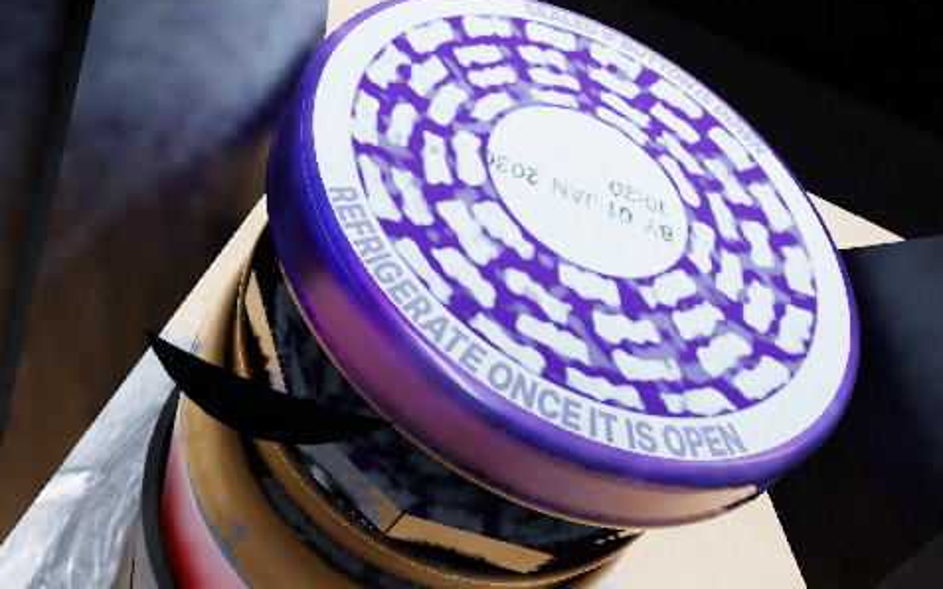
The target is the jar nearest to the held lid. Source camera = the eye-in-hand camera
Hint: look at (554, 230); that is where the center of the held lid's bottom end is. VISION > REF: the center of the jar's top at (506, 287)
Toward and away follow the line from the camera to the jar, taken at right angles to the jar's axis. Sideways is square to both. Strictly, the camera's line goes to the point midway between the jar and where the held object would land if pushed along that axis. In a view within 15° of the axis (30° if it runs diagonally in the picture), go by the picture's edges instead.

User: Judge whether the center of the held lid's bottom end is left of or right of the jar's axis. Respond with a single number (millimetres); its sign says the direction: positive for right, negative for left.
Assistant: 0.5
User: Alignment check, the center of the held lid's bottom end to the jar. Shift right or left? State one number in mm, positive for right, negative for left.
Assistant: -0.5
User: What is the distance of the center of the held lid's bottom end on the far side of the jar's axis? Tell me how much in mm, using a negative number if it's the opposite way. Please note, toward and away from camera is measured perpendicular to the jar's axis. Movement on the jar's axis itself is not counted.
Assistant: 3.5
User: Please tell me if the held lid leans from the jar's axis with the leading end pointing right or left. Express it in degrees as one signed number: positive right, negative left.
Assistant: -1
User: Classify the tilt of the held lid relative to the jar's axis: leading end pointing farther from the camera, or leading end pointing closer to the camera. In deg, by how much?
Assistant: Closer, 4 deg
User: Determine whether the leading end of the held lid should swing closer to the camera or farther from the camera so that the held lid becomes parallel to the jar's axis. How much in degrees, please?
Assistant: Farther, 4 deg
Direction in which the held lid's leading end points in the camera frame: [-0.34, 0.63, 0.70]
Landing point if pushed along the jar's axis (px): (522, 273)
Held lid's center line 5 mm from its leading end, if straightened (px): (573, 204)
